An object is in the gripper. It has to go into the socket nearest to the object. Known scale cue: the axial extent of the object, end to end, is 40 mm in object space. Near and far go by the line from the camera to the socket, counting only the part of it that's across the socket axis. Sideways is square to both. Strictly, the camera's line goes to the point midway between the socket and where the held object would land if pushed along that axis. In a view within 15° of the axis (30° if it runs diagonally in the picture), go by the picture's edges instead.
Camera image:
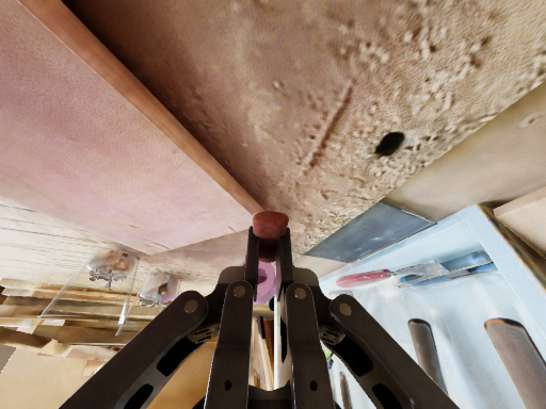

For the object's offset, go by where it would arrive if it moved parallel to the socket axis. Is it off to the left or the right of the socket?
right
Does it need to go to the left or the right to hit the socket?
left
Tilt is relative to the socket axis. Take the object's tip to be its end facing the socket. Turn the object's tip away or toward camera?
away
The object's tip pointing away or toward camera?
toward
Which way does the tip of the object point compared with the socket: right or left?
Left
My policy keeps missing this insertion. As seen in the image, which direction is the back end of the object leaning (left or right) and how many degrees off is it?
Right, 10 degrees
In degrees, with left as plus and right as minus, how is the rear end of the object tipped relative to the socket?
-10°
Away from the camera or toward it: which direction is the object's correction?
Away from the camera.
